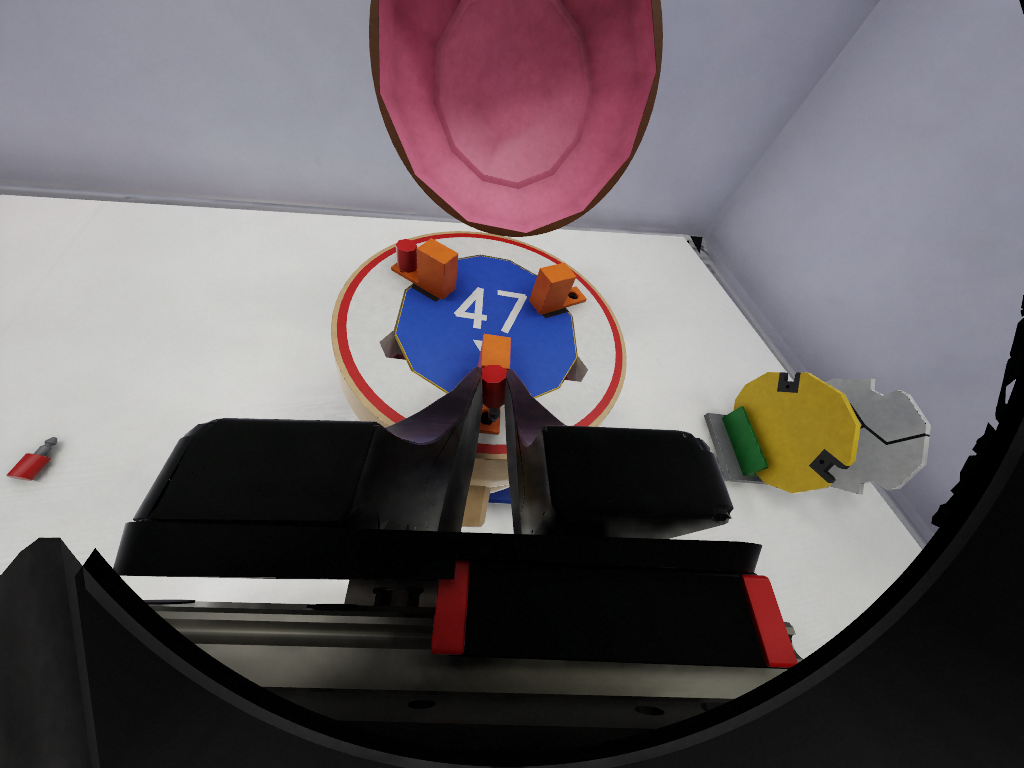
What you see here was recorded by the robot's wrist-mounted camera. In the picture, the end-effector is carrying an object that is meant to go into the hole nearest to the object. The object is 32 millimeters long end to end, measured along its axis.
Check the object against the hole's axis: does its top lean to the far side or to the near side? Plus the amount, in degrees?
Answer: 11° to the far side
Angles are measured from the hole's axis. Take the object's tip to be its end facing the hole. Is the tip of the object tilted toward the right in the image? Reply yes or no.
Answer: yes
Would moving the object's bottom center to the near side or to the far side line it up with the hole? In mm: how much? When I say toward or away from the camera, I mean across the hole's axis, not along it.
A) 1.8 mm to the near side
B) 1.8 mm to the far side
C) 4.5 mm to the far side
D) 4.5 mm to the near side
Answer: B
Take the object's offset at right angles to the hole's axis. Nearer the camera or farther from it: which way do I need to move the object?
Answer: Farther from it.
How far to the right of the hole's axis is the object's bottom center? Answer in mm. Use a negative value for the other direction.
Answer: 4.0
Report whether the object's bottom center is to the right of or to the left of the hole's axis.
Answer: right
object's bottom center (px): [494, 419]
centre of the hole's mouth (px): [486, 417]
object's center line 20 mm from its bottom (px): [493, 391]
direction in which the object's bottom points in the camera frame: [-0.03, 0.73, 0.68]
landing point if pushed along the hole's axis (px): [493, 422]
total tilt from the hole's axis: 17°
